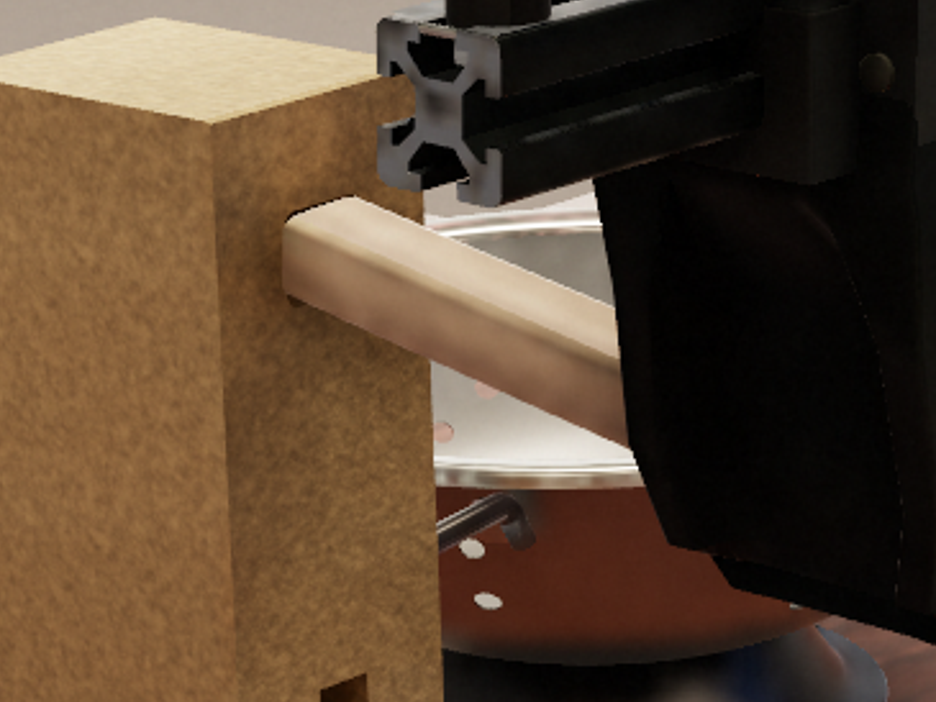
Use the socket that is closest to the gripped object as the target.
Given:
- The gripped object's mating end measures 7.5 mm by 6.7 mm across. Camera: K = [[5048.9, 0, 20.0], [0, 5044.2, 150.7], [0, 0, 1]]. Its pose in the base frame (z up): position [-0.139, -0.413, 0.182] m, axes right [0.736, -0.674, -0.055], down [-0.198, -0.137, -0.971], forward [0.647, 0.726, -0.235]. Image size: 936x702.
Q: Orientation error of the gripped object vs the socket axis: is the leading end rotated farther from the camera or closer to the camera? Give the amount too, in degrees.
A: 3° closer
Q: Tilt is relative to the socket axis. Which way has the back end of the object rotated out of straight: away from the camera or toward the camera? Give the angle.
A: Away from the camera, 3°
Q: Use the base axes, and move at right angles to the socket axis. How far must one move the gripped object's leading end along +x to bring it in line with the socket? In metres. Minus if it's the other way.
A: 0.0019
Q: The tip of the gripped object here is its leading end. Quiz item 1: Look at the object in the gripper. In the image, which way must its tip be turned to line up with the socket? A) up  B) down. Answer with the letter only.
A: B
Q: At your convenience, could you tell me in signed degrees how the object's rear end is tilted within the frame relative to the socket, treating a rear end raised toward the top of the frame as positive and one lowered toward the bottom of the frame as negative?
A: -9°
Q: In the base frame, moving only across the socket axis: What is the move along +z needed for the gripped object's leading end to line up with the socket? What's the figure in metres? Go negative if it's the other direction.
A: -0.0012
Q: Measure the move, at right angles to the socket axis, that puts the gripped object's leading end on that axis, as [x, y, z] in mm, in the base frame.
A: [1.9, 0.0, -1.2]
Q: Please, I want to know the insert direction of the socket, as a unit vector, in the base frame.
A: [0.00, 1.00, 0.00]
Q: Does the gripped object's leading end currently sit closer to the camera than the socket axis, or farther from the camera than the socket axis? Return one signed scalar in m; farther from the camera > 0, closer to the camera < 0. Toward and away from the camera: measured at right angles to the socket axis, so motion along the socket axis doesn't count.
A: -0.0022
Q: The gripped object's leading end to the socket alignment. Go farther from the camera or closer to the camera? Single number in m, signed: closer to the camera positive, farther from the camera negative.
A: -0.0022
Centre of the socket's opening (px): (324, 250)
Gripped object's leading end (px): (313, 242)
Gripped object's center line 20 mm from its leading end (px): (505, 324)
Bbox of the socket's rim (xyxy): [283, 191, 364, 310]
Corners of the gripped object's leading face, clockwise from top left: (279, 216), (348, 189), (347, 267), (278, 295)
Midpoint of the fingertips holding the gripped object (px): (919, 580)
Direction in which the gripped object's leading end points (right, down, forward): [-0.67, -0.29, 0.69]
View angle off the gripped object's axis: 50°
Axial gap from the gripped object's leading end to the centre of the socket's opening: 0.0008 m
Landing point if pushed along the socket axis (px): (306, 240)
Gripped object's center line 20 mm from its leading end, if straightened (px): (508, 283)
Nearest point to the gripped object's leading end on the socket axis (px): (331, 252)
